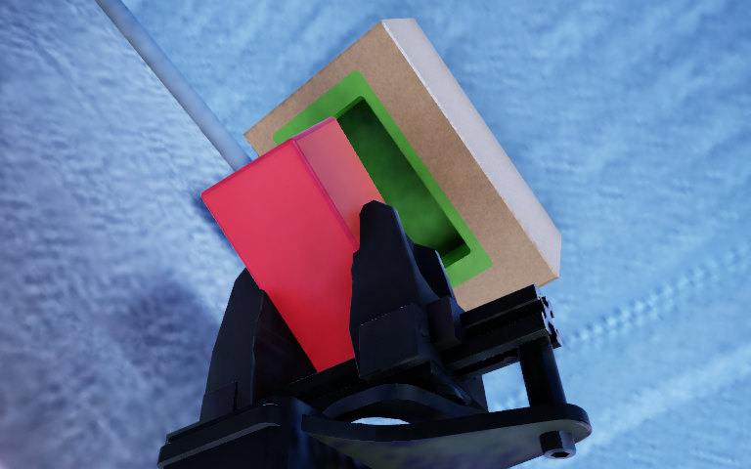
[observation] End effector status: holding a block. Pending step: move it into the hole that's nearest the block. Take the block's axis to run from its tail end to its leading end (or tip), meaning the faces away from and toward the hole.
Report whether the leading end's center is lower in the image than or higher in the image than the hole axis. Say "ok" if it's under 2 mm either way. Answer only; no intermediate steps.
ok

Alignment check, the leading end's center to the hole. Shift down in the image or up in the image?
Up

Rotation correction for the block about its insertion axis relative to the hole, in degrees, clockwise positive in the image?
-6

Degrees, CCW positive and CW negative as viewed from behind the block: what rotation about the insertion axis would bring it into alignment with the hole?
6°

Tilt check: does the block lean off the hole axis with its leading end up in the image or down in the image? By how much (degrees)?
Up, 1 deg

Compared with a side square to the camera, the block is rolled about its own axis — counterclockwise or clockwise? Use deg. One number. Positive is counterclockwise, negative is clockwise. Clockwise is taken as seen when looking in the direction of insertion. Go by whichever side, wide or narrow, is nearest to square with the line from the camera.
-18

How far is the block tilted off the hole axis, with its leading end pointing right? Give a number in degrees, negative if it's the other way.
-1

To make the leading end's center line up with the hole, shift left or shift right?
Right

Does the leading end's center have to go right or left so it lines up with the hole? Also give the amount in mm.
Right, 1.3 mm
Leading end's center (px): (347, 232)
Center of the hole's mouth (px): (380, 199)
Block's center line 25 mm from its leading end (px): (316, 267)
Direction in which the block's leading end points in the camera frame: [0.27, -0.34, 0.90]
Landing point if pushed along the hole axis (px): (376, 204)
